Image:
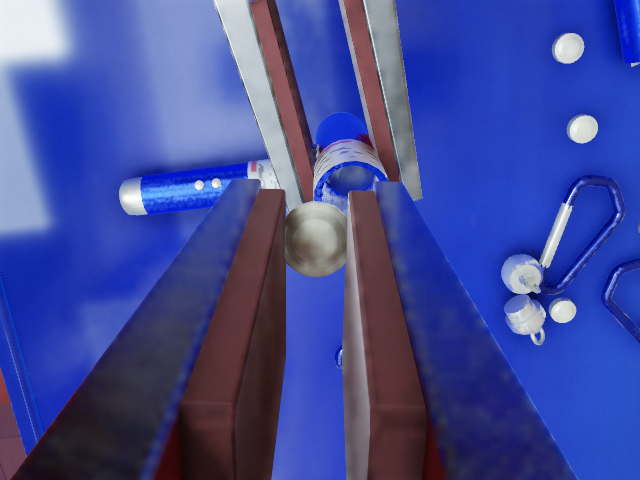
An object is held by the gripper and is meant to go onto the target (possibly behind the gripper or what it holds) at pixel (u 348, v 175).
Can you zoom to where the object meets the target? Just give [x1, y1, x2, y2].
[190, 90, 430, 330]
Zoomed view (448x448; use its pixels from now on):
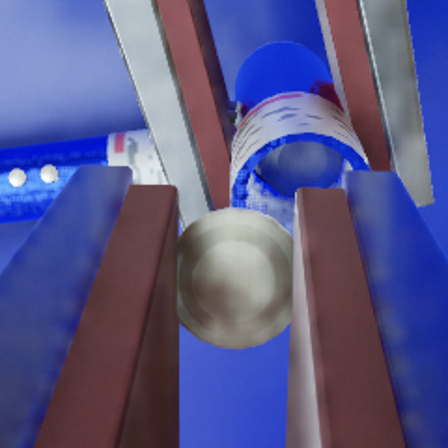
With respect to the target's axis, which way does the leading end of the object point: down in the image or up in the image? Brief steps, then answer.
Leading end at (236, 275)
10 mm back along its center line: (231, 293)
If it were straight, that would be at (231, 334)
The difference has a component of 38.8 px up in the image
At about 16.26 px/mm, that's 38.8 / 16.26 = 2.4 mm
Its tail end leans asin(2.4 / 10) = 14° that way, so its leading end points down in the image
=> down
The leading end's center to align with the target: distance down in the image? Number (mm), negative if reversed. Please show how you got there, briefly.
Leading end at (236, 275), target at (295, 159)
Gap along the axis ≈ 43.2 mm
Pushed straight on, it lands at (246, 131)
Its miss has a component of 28.3 px up in the image
Scale that way ≈ 9.56 px/mm
Offset = 28.3 / 9.56 = 3.0 mm
=> 3.0
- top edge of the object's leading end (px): (236, 206)
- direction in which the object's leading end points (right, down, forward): [0.02, -0.11, 0.99]
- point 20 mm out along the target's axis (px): (301, 216)
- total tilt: 14 degrees
